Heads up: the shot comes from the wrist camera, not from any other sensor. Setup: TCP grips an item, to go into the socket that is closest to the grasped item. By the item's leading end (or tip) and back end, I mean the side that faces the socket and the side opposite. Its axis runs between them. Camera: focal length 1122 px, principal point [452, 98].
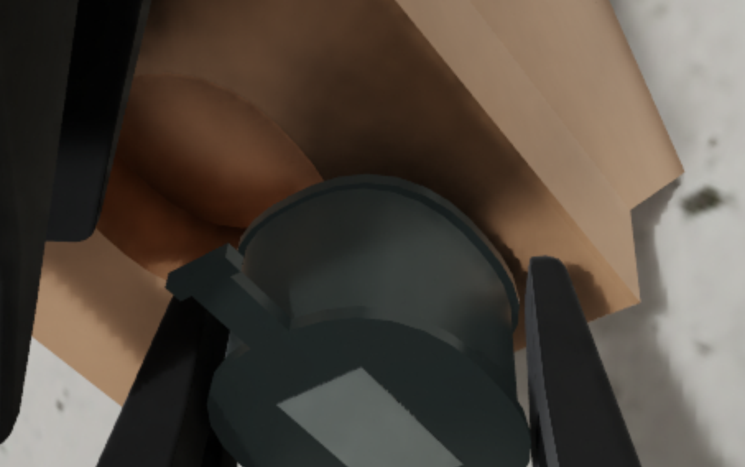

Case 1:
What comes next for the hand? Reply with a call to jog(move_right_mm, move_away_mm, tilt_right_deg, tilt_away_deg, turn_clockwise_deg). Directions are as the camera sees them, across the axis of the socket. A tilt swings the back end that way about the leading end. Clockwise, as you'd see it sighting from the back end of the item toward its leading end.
jog(-22.8, -0.7, -3, 1, 0)
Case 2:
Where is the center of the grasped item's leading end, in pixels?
[379, 285]
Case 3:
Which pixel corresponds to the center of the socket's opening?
[197, 192]
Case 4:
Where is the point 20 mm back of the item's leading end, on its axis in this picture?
[372, 432]
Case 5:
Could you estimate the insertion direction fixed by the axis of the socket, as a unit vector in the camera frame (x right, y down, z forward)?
[0.05, -0.60, 0.80]
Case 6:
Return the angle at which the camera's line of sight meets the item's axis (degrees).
46 degrees
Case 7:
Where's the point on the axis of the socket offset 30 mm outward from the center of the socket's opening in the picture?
[124, 403]
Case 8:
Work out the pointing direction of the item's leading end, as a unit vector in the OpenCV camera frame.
[-0.02, -0.60, 0.80]
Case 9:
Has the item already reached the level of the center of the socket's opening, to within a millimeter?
no
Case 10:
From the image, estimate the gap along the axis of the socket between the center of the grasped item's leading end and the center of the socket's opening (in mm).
7.6 mm
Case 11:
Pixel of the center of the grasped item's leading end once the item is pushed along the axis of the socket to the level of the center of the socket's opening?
[386, 238]
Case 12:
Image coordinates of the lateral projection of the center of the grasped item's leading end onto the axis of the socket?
[181, 238]
